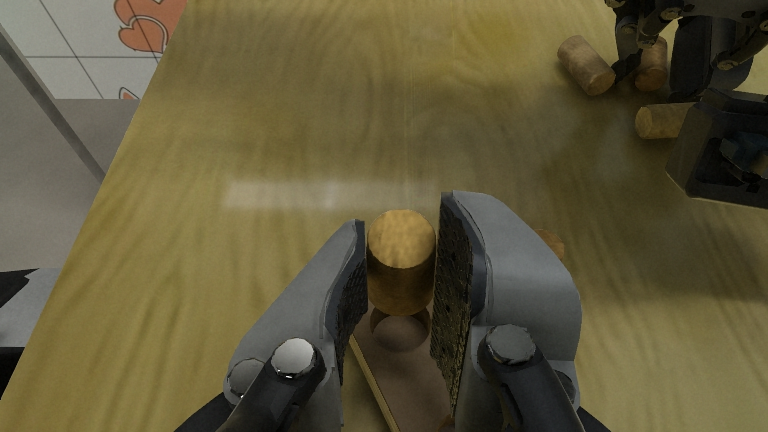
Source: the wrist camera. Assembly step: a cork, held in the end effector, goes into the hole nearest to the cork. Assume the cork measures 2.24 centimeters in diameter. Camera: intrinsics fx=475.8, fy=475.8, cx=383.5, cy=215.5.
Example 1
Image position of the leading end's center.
[400, 282]
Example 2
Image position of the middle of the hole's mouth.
[400, 322]
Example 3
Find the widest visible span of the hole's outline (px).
62 px
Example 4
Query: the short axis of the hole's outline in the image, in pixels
57 px
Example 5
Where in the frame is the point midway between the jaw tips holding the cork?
[401, 226]
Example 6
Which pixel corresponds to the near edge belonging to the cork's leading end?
[399, 317]
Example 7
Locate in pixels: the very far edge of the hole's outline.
[400, 294]
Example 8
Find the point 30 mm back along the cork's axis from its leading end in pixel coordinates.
[401, 237]
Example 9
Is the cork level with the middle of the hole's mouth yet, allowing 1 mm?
No
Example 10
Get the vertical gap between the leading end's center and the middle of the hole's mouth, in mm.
38.2 mm
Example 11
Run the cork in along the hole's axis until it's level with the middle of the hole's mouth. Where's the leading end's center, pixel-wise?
[399, 331]
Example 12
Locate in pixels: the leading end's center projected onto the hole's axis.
[400, 272]
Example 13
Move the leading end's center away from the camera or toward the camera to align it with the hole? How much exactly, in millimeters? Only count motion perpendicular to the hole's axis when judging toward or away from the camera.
Away, 3.7 mm
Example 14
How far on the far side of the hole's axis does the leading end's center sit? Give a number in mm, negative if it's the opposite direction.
-3.7
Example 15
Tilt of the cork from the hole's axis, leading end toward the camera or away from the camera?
Away
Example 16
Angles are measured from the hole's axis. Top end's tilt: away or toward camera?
toward
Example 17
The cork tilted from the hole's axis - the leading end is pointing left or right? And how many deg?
0°
